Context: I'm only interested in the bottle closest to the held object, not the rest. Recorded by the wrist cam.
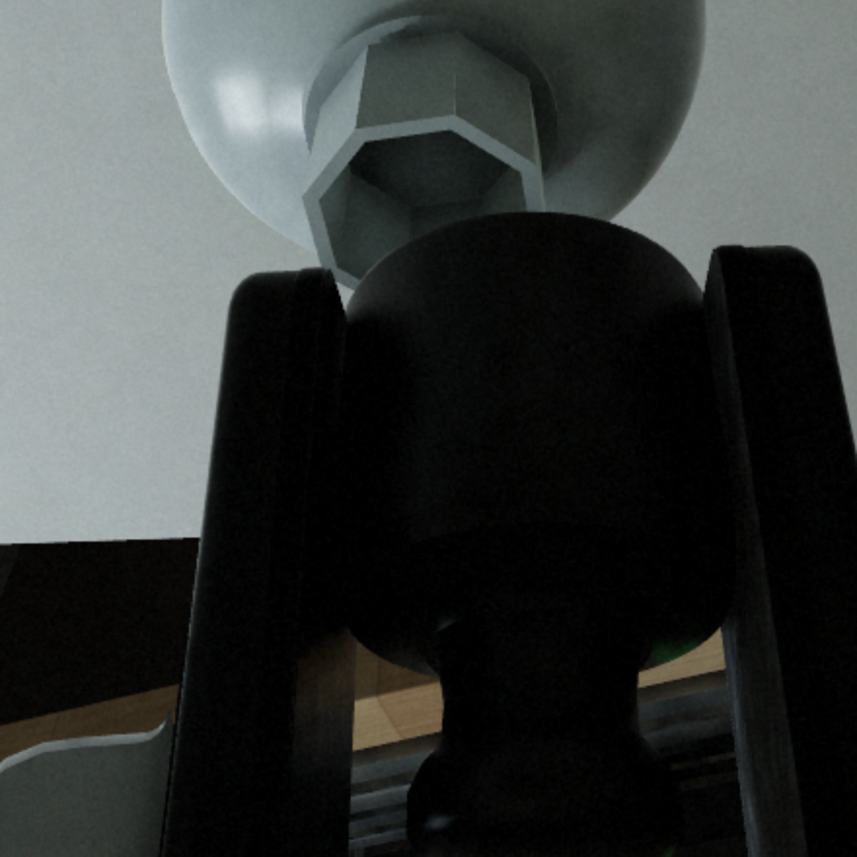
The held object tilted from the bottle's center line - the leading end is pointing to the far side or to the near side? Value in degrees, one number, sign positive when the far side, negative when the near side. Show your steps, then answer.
If it were straight, the held object would be seen about 40° from end-on
It's seen about 54° from end-on
Its back end leans 54 - 40 = 14° to the far side, so its leading end points to the near side
Final answer: -14
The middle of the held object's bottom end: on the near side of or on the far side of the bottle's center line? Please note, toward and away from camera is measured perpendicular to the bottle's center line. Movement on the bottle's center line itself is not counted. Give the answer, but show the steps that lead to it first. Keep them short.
Leading end at (525, 322), bottle at (426, 220)
Gap along the axis ≈ 18.0 mm
Pushed straight on, it lands at (517, 190)
Its miss has a component of 29.7 px to the near side
Scale that way ≈ 9.25 px/mm
Offset = 29.7 / 9.25 = 3.2 mm
Final answer: Near side
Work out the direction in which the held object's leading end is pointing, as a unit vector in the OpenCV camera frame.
[-0.01, -0.70, 0.71]
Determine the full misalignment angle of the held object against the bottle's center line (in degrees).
15
